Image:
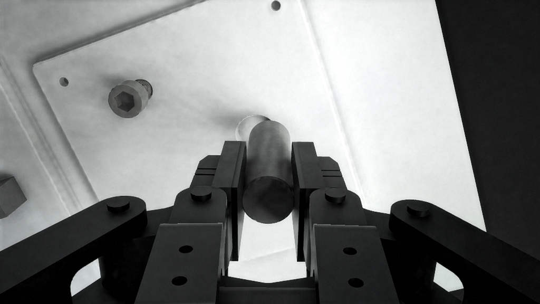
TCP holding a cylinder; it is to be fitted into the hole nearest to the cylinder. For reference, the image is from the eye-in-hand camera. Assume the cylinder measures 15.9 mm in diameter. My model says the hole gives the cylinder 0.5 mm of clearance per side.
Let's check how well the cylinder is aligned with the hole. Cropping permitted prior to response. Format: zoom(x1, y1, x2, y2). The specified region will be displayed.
zoom(220, 70, 370, 220)
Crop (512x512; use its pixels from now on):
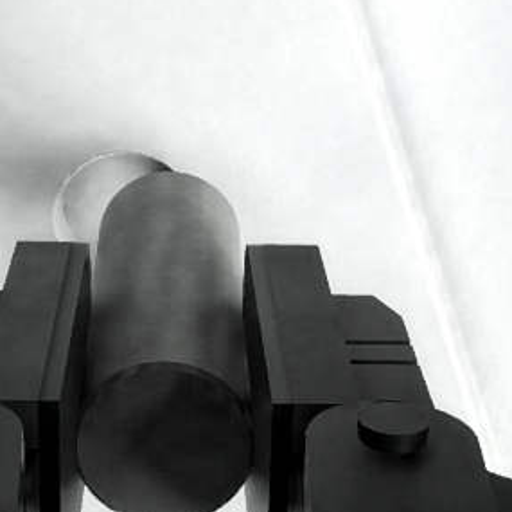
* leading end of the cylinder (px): (169, 236)
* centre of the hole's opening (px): (125, 221)
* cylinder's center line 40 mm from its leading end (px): (165, 398)
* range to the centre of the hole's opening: 19.9 cm
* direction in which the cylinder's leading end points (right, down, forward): [0.01, -0.39, 0.92]
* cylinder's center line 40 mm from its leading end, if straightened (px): (140, 382)
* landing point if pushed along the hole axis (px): (175, 207)
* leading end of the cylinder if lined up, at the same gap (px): (117, 251)
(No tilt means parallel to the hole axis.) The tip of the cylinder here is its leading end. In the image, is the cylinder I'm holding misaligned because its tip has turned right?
No
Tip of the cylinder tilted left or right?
Left
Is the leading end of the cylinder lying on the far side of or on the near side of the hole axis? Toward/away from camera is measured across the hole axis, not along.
near side
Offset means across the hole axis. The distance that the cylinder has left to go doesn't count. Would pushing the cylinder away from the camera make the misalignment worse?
No
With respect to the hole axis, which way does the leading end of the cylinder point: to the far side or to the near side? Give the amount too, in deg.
near side, 1°
